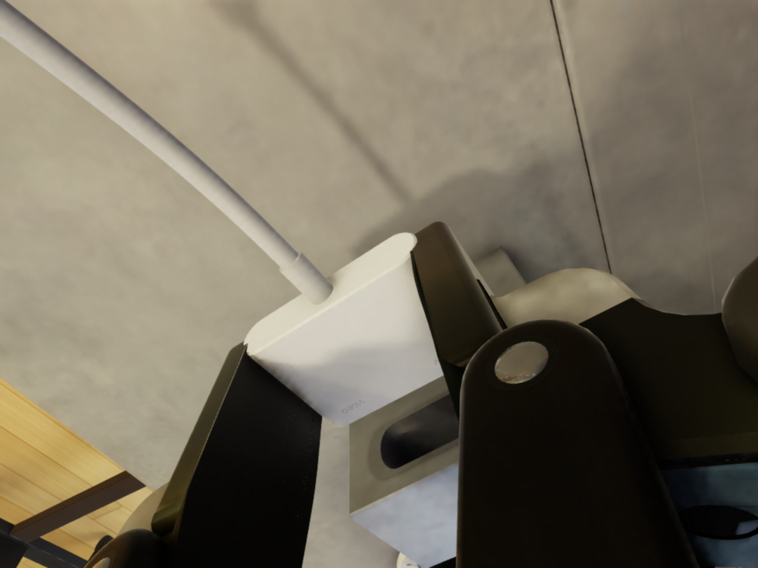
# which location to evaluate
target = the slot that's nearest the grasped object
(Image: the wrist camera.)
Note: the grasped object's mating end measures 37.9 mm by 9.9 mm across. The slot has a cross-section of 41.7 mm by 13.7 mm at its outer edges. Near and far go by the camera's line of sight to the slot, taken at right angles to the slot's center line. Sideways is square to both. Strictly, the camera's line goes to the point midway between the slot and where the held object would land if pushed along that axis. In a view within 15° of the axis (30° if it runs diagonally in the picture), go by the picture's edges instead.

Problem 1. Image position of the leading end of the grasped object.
[405, 379]

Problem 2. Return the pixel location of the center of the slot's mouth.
[448, 417]

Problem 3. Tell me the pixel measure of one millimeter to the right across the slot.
4.0

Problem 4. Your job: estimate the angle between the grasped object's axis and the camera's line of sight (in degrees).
46°

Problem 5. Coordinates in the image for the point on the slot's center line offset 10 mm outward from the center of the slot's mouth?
[426, 395]

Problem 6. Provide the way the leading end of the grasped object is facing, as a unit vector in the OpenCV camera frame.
[0.56, 0.63, 0.53]

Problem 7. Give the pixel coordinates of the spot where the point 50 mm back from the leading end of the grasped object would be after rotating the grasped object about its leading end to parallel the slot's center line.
[221, 192]

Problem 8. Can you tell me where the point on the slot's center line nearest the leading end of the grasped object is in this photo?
[389, 357]

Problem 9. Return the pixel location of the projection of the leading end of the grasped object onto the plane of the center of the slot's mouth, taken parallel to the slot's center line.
[467, 442]

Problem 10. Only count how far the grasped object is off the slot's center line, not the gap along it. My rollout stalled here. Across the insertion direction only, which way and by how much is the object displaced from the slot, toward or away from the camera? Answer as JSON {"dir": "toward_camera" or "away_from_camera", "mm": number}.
{"dir": "toward_camera", "mm": 9.4}

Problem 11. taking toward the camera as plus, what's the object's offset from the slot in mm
+9.4 mm

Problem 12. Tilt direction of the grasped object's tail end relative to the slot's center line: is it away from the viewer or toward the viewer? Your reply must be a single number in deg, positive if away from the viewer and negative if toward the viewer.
-5

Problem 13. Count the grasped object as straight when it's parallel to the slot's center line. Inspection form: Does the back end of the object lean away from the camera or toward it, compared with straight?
The back end leans 5° toward the camera.

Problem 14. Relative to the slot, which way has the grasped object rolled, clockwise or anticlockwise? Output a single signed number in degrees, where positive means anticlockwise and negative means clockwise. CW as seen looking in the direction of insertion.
0
